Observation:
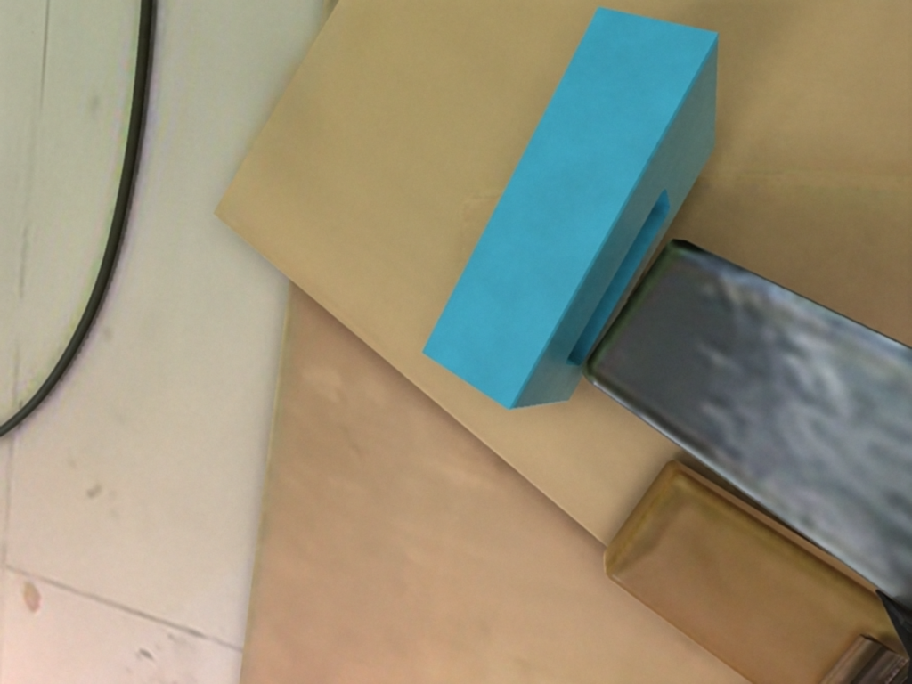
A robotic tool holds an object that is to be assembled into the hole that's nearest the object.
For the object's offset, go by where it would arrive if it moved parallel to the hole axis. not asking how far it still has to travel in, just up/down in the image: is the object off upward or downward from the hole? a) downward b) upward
a
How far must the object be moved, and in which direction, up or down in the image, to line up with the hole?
6.5 mm up
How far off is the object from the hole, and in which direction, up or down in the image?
6.5 mm down
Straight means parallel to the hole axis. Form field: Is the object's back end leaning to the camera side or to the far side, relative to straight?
The back end leans 7° to the camera side.
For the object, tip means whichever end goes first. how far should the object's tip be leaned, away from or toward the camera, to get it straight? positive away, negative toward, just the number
-7°
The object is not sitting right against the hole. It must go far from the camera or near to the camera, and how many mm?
Near to the camera, by 17.7 mm.
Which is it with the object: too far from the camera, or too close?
Too far from the camera, 17.7 mm.
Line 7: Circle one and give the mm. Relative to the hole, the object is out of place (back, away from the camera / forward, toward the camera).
Back, away from the camera, 17.7 mm
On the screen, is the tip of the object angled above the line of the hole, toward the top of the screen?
Yes
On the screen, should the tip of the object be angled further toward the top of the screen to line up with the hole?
No
